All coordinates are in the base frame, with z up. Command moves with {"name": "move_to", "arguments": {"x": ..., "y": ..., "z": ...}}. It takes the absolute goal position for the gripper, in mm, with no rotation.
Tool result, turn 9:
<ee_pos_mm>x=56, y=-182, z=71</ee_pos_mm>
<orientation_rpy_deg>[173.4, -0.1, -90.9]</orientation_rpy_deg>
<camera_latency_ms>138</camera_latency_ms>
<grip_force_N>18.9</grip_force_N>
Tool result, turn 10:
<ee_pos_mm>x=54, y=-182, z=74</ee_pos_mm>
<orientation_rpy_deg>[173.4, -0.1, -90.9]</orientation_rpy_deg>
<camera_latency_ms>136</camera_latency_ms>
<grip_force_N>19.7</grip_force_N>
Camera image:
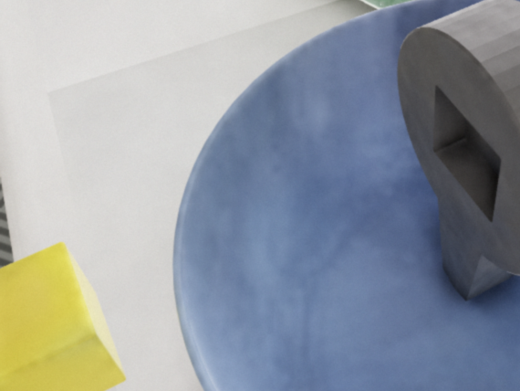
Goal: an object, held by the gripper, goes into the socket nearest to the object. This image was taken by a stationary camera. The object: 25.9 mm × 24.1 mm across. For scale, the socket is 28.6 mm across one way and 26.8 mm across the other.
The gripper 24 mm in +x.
{"name": "move_to", "arguments": {"x": 78, "y": -182, "z": 74}}
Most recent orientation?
[173.4, -0.1, -90.9]
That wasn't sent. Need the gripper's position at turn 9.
x=56, y=-182, z=71
